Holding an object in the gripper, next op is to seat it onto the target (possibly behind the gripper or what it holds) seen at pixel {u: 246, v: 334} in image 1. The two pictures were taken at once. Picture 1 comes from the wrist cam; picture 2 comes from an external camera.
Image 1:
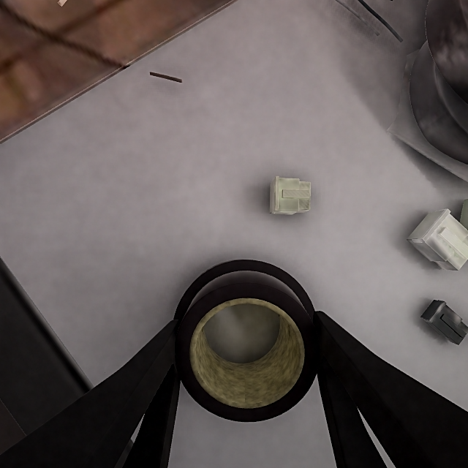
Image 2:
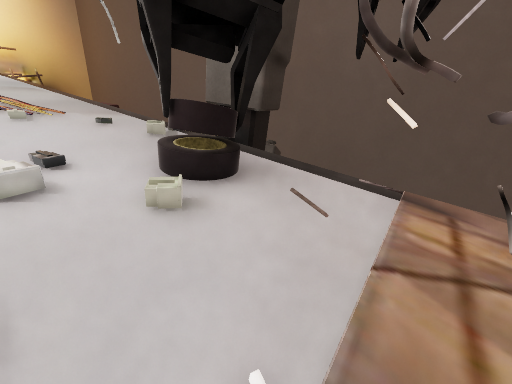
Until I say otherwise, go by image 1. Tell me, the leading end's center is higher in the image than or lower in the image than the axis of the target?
Higher

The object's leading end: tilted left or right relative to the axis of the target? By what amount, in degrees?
Right, 5°

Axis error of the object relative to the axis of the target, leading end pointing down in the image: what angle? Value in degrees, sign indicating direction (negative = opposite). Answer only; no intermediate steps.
-10
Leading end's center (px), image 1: (246, 330)
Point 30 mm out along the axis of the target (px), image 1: (256, 357)
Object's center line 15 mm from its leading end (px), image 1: (246, 348)
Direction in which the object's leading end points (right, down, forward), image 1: [0.03, -0.10, 0.99]
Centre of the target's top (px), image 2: (200, 142)
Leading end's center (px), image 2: (202, 133)
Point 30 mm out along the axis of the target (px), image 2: (201, 100)
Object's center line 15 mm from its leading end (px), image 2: (204, 112)
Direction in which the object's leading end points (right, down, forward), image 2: [-0.15, 0.96, 0.23]
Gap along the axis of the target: 7.8 mm
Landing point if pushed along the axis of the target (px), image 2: (202, 143)
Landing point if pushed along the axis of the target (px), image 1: (244, 326)

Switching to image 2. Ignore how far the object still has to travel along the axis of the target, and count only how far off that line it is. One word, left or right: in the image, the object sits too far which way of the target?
right
